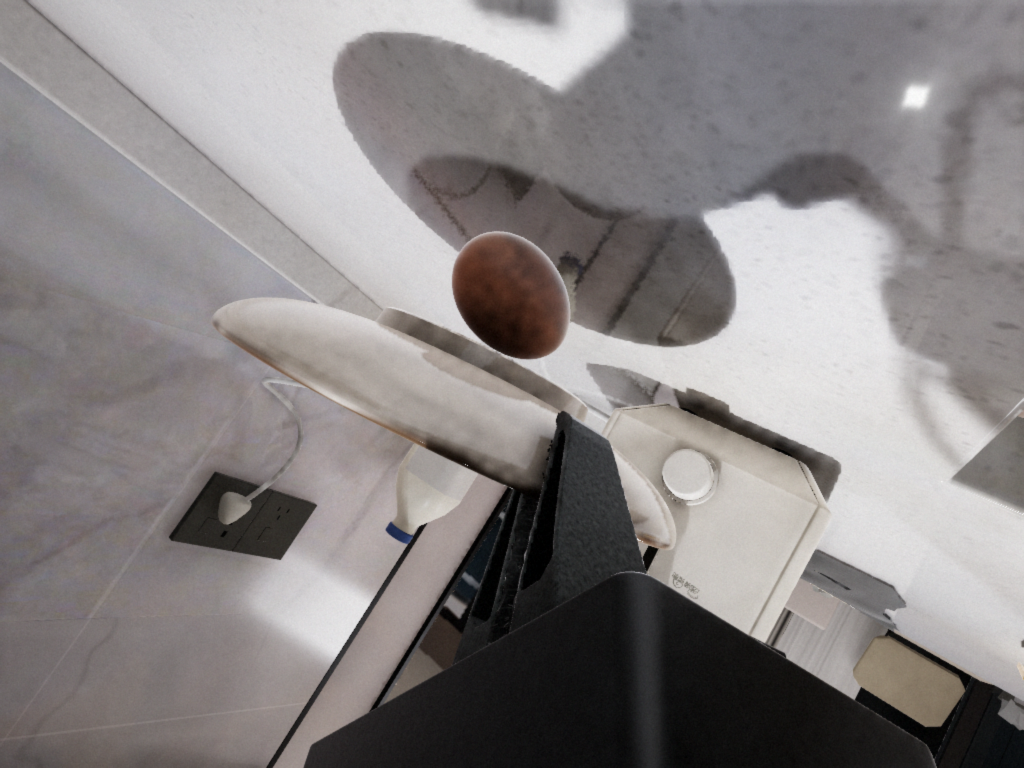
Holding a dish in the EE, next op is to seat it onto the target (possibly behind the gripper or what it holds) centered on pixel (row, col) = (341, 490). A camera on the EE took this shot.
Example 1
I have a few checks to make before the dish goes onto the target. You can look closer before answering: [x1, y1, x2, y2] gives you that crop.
[360, 220, 670, 530]
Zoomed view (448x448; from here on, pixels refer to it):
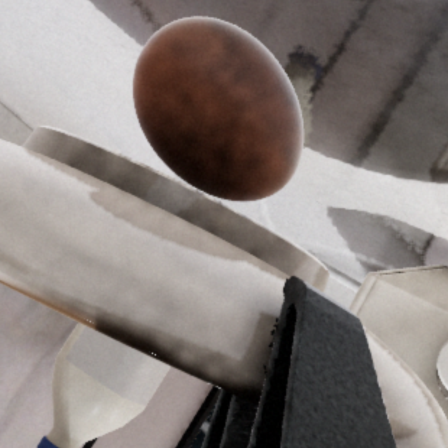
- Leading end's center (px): (186, 202)
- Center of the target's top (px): (187, 175)
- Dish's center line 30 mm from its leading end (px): (136, 301)
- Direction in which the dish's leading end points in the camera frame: [0.45, -0.89, 0.07]
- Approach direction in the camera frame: [0.53, -0.84, 0.15]
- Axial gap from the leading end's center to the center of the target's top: 7.3 mm
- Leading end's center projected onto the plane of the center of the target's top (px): (200, 180)
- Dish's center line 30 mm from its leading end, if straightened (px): (126, 295)

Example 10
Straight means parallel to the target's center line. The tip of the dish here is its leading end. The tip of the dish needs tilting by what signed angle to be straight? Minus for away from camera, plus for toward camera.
-4°

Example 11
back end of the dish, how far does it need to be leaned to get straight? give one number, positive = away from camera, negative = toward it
-4°

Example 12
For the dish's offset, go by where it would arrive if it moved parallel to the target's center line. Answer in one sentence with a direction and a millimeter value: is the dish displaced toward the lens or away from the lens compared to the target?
It is displaced 4.5 mm toward the lens.

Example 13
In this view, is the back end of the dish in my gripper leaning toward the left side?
No

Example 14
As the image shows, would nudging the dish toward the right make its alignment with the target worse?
Yes
